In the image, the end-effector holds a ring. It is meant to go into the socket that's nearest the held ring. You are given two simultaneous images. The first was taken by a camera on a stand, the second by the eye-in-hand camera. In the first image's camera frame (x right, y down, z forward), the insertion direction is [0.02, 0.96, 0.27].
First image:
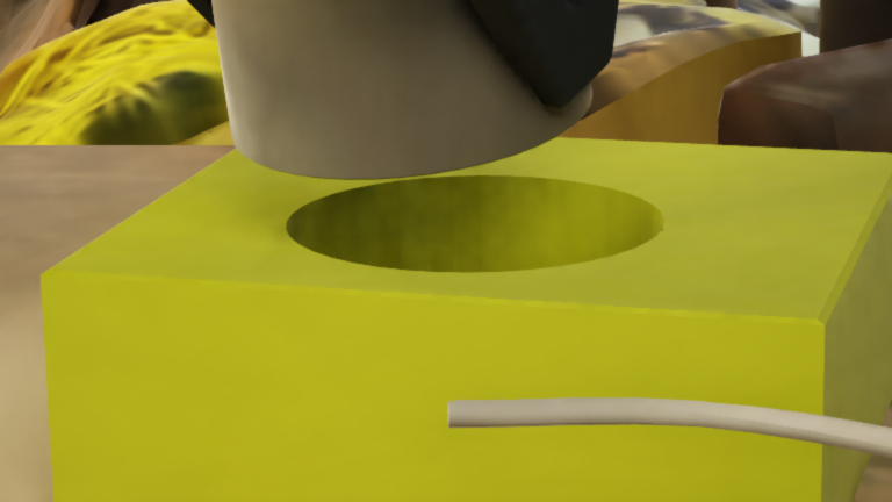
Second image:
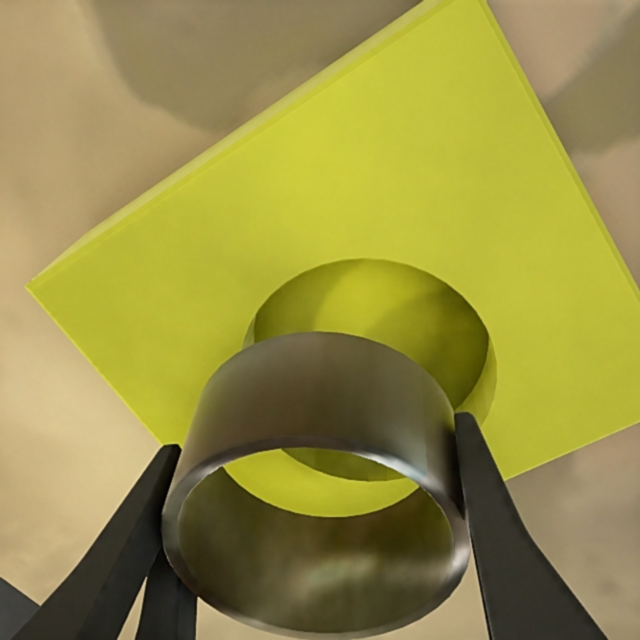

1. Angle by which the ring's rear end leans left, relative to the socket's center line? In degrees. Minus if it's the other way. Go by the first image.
5

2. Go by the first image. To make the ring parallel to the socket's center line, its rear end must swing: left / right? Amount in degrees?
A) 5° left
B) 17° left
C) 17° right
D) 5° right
D

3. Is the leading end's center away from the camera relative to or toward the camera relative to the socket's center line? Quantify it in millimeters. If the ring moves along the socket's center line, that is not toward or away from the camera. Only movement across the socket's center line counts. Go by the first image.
away, 2.5 mm

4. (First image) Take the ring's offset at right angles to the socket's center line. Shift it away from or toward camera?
Toward

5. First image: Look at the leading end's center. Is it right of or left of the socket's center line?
left

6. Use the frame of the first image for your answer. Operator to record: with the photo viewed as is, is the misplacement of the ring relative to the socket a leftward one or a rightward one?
Leftward

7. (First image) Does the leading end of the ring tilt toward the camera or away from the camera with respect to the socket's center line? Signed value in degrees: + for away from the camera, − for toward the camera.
7

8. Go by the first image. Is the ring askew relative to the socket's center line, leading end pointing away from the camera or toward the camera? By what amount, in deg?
away, 7°
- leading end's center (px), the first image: [412, 115]
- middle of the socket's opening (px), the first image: [474, 220]
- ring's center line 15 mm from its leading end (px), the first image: [400, 22]
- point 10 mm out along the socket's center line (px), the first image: [474, 157]
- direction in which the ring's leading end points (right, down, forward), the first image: [0.11, 0.92, 0.37]
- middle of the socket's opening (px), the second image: [366, 378]
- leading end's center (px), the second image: [324, 437]
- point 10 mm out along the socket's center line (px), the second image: [364, 401]
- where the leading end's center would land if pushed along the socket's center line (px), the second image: [331, 397]
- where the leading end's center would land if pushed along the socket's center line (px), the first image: [414, 217]
